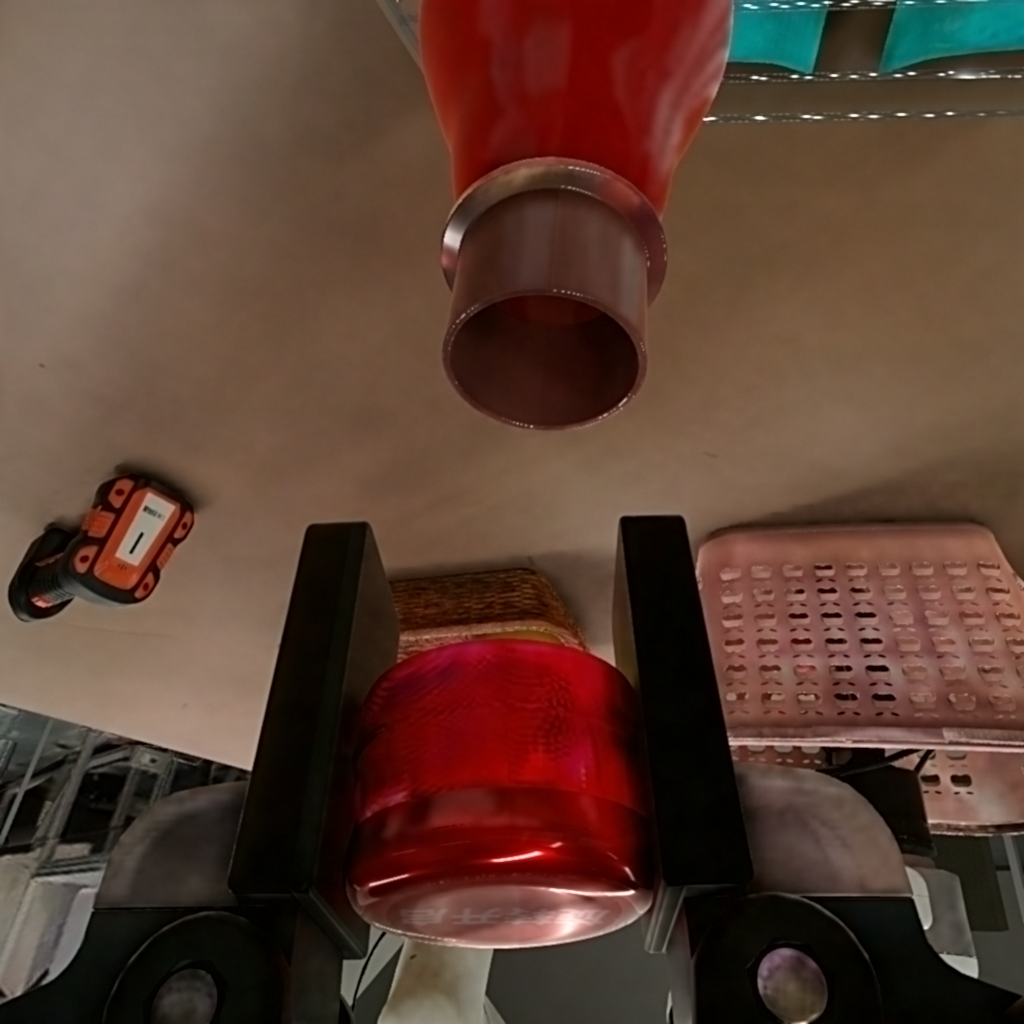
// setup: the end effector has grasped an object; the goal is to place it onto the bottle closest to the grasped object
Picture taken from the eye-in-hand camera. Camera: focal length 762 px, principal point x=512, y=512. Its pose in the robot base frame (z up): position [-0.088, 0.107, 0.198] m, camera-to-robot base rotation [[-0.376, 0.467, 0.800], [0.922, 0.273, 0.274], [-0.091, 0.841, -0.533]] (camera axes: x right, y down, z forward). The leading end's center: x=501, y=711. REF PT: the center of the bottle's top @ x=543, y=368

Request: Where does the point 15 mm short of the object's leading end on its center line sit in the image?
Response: x=503, y=864
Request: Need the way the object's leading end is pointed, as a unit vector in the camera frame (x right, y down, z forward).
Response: [-0.02, -0.74, 0.67]
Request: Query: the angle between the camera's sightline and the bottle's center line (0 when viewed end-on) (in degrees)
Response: 47 degrees
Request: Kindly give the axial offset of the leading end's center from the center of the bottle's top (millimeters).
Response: 37 mm
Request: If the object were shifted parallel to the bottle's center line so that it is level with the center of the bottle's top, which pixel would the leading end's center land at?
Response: x=529, y=430
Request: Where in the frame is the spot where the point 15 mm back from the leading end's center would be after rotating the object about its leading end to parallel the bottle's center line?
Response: x=485, y=870
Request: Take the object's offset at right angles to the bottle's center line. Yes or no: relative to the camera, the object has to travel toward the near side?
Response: Yes
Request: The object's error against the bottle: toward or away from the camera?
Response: Away
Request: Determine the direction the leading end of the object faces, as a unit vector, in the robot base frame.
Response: [0.20, -0.04, -0.98]
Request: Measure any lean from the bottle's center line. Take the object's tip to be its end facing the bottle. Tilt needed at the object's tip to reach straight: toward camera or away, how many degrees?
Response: Toward, 10°
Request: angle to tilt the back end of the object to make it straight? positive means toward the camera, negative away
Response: -10°
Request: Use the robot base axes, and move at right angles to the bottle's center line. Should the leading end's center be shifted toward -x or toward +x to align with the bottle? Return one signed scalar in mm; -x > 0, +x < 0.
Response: 11
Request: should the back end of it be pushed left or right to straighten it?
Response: left
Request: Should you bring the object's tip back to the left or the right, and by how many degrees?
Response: The right, 6°
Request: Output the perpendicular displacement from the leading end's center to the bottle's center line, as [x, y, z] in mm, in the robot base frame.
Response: [-11.3, -3.1, 0.0]
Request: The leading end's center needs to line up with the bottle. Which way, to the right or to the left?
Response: right
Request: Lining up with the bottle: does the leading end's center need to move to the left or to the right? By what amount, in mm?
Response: right, 1 mm
